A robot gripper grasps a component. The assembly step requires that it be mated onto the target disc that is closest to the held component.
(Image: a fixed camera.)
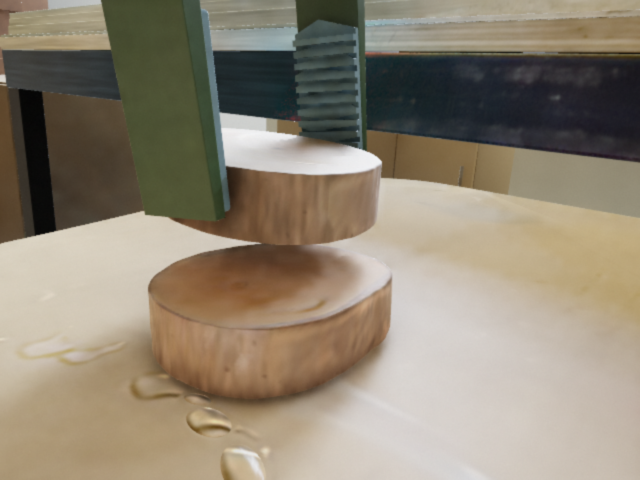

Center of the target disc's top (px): [278, 276]
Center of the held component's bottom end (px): [264, 205]
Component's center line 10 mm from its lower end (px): [267, 174]
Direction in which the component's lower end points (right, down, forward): [-0.12, 0.94, 0.32]
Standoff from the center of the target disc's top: 14.7 mm
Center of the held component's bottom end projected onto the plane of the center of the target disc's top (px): [263, 249]
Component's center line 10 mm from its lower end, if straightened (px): [265, 174]
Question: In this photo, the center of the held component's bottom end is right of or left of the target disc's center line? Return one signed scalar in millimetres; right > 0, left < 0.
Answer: -4.8
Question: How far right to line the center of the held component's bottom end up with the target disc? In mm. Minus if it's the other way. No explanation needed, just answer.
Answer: 4.8
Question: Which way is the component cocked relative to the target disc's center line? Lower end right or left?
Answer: Left
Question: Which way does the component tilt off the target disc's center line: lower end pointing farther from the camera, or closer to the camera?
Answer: Farther
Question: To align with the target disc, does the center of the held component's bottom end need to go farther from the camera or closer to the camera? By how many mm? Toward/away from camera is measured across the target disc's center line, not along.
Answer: 24.3 mm closer
